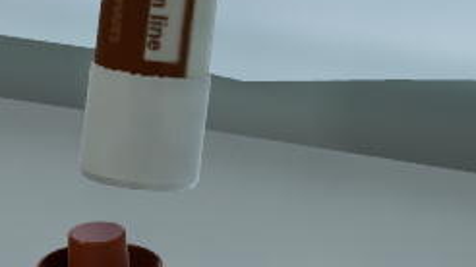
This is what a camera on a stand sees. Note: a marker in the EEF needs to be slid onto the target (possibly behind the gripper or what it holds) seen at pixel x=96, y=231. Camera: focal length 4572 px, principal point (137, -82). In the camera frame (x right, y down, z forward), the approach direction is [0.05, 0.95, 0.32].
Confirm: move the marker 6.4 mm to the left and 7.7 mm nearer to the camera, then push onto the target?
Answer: No. Tilt the marker's top 9 deg to the left and 12 deg nearer to the camera, pivoting on its leading end. Then make that move, and push it straight on.
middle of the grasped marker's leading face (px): (137, 179)
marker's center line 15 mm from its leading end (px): (149, 79)
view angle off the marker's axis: 80 deg
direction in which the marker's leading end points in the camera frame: [-0.11, 0.99, 0.12]
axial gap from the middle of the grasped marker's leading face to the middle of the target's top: 4.7 mm
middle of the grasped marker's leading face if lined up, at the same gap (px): (94, 201)
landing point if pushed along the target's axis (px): (139, 209)
